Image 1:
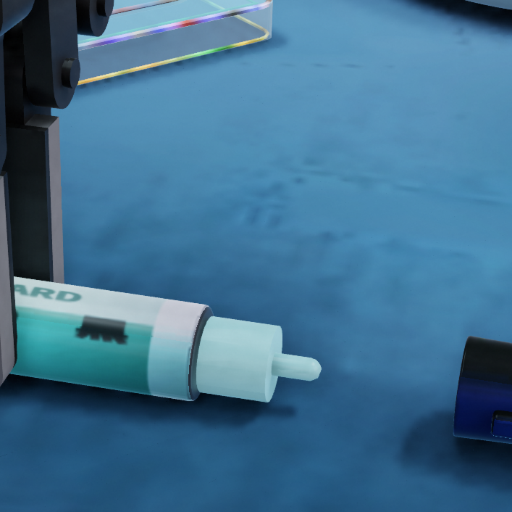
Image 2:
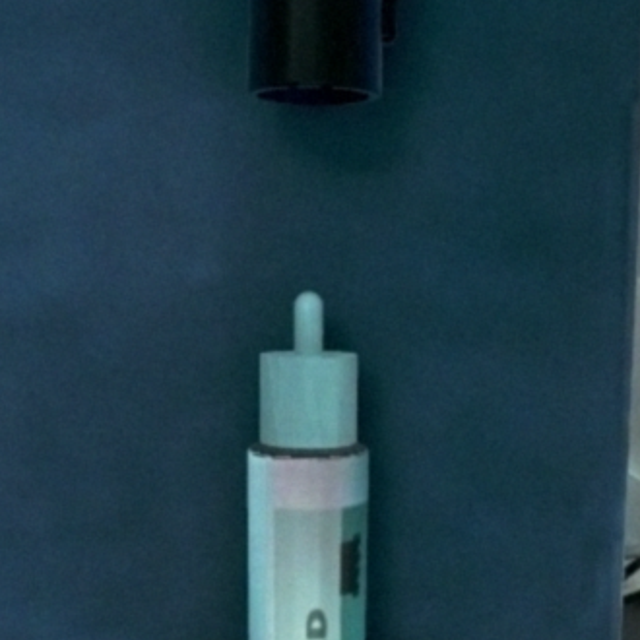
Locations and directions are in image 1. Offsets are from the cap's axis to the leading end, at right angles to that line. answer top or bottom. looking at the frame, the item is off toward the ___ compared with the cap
bottom

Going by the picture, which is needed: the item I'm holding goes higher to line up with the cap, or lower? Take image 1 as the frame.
higher

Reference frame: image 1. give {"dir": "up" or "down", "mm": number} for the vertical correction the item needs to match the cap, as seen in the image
{"dir": "up", "mm": 1.1}

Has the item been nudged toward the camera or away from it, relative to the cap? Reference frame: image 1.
Away from it
